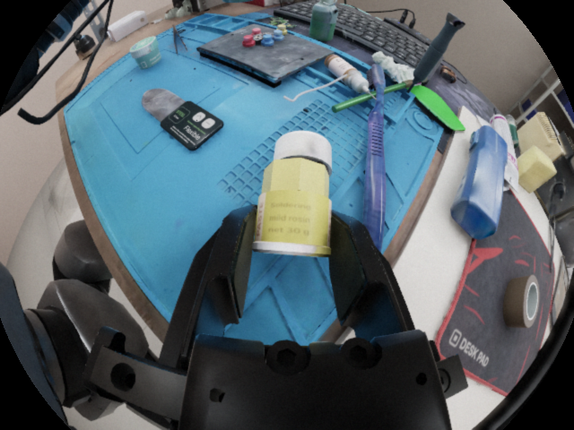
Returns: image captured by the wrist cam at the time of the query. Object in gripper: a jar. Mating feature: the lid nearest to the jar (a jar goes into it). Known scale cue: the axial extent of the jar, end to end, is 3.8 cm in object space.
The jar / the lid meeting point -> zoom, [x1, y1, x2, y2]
[160, 0, 420, 260]
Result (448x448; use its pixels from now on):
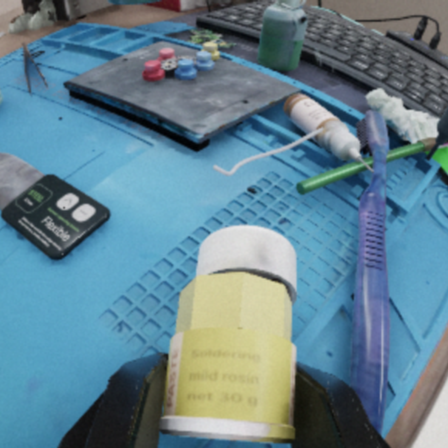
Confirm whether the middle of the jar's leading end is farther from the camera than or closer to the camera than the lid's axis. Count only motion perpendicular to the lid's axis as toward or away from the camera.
closer
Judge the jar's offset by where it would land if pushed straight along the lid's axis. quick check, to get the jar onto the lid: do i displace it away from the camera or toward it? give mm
away from the camera, 20.1 mm
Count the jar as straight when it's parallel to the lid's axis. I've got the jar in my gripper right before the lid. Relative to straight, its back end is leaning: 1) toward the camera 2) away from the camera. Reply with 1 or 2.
2
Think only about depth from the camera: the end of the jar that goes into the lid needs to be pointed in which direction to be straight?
Away from the camera
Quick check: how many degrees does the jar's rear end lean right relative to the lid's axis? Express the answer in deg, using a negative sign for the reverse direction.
0
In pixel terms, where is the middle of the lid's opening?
(245, 296)
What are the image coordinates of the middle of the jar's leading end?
(236, 296)
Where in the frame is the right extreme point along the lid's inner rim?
(292, 299)
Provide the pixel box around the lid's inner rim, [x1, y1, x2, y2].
[198, 270, 292, 317]
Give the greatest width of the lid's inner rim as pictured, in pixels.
95
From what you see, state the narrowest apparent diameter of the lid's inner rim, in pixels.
47
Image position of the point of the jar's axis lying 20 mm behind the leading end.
(231, 368)
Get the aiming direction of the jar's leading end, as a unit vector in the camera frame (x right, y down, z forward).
[0.08, -0.98, 0.19]
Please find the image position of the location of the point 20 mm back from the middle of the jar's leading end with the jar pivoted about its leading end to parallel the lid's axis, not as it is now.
(231, 366)
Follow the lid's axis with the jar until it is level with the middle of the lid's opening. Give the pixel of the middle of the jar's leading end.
(238, 261)
